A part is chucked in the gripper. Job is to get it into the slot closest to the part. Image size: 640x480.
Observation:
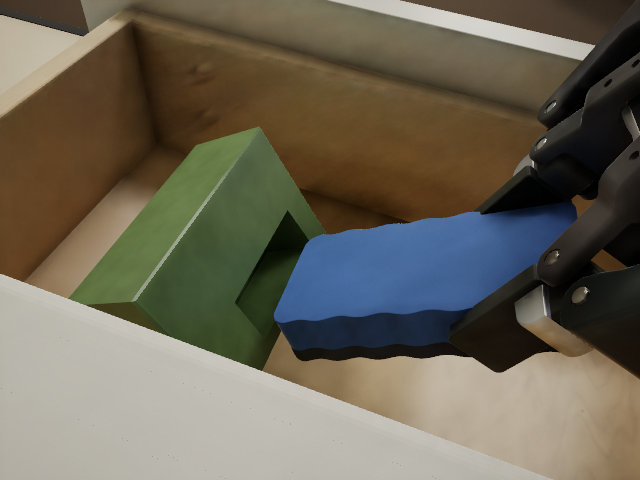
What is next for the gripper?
Swing the part's rear end 6.9 degrees towards the camera, pivoting on its leading end. Turn it 4.3 degrees counterclockwise, as seen from its rear end. Shift the part 10.7 mm up in the image and 0.7 mm towards the camera. Then push it straight in.
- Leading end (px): (300, 295)
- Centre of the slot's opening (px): (277, 271)
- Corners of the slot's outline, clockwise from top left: (288, 208), (312, 245), (265, 340), (234, 302)
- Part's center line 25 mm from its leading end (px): (355, 290)
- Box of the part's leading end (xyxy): [269, 239, 326, 357]
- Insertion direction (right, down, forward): [-0.82, 0.10, 0.56]
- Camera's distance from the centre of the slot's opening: 22.6 cm
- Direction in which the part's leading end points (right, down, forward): [-0.88, 0.12, 0.45]
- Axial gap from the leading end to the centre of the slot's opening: 10.7 mm
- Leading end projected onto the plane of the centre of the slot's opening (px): (280, 296)
